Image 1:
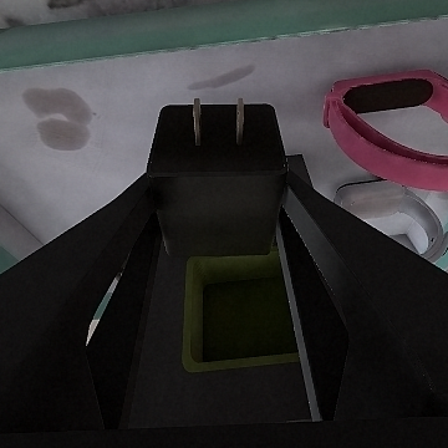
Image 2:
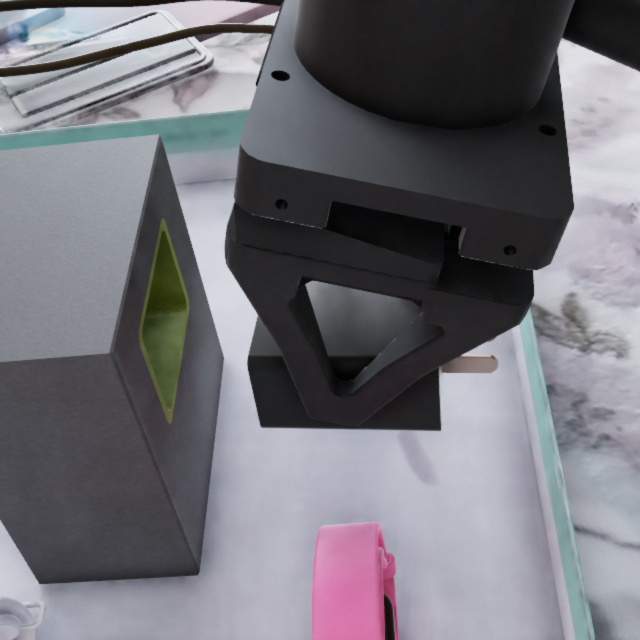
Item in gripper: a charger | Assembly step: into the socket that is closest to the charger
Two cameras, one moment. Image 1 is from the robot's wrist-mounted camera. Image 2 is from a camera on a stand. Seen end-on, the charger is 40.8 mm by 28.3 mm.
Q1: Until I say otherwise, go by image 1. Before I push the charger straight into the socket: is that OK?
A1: Not yet. Tilt the charger's rear end 6 deg left, pivoting on its leading end. Roll it 2 deg counterclockwise, as seen from its rear end. Shift the charger 3.7 mm right and 22.4 mm closer to the camera. Then push it straight in.
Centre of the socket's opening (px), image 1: (245,300)
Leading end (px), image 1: (219,217)
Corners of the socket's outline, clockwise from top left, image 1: (193,260), (289,249), (311,351), (189,363)
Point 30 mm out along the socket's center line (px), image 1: (240,272)
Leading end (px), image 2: (264,347)
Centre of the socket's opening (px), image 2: (166,319)
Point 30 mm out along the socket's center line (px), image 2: (274,310)
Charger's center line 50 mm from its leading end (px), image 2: (436,348)
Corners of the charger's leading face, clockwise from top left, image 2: (268,266), (281,335), (260,432), (244,362)
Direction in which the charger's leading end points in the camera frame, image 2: [-0.99, 0.00, 0.16]
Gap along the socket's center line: 23.3 mm
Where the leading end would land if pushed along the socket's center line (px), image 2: (186,354)
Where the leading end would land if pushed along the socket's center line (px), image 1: (224,241)
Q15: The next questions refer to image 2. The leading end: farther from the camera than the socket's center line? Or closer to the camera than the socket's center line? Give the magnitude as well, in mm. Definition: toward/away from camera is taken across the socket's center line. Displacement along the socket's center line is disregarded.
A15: Farther, 20.1 mm
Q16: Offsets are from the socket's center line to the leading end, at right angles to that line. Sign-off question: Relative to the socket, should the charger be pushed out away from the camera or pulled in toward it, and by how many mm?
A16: In toward the camera, 20.1 mm
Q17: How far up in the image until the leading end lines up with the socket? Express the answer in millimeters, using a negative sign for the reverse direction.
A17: 10.4
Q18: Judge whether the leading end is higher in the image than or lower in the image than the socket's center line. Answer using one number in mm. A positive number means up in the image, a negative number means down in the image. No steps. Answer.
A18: -10.4
